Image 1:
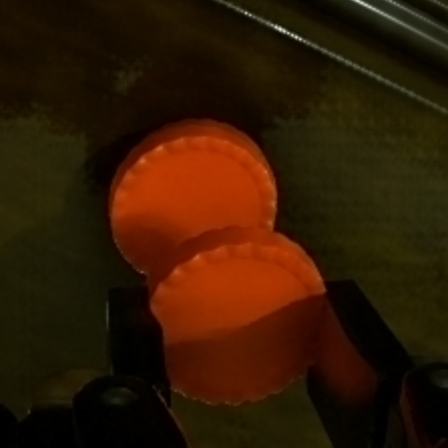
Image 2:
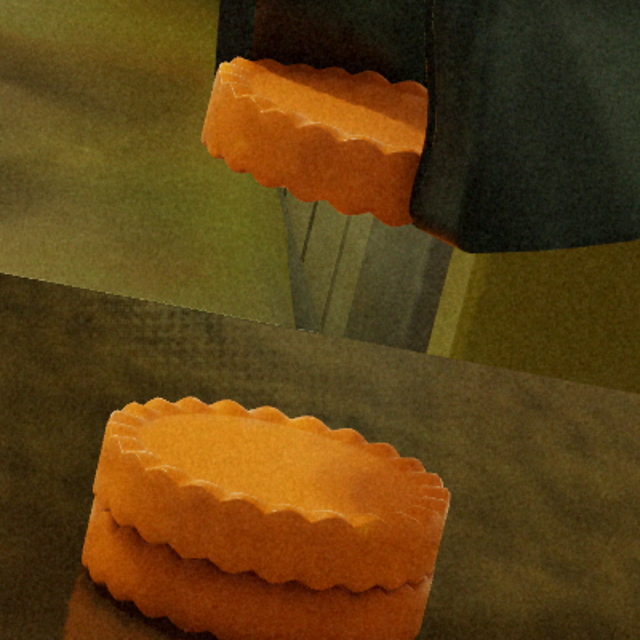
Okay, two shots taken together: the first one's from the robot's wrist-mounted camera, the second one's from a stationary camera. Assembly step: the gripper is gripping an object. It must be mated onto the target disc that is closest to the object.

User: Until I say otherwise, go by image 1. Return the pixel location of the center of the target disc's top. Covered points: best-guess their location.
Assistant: [194, 215]
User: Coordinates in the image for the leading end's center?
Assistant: [231, 307]
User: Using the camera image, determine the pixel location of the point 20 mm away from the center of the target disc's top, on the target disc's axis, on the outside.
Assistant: [209, 265]
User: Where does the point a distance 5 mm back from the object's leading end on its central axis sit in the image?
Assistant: [235, 323]
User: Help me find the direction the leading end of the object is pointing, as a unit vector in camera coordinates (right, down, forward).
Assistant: [0.00, -0.35, 0.94]
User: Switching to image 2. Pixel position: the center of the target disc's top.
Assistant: [280, 456]
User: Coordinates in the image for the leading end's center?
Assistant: [371, 182]
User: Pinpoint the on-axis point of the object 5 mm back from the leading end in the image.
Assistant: [385, 129]
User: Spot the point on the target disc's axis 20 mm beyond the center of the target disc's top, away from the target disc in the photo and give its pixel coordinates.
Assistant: [329, 245]
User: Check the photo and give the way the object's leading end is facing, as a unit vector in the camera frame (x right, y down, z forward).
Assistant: [-0.24, 0.93, 0.28]
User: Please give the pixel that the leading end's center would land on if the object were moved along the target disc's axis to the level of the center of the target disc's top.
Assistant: [310, 445]
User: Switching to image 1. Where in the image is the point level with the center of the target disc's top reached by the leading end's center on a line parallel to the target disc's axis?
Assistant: [210, 239]
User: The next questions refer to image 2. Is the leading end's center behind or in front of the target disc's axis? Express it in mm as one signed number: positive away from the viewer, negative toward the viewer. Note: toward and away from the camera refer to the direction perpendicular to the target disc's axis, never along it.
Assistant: 6
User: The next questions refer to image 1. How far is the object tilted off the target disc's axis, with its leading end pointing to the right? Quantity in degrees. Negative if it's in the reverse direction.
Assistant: 1
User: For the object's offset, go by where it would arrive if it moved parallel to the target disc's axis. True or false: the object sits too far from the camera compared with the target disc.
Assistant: True
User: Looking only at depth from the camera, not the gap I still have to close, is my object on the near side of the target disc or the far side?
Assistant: It's on the far side.
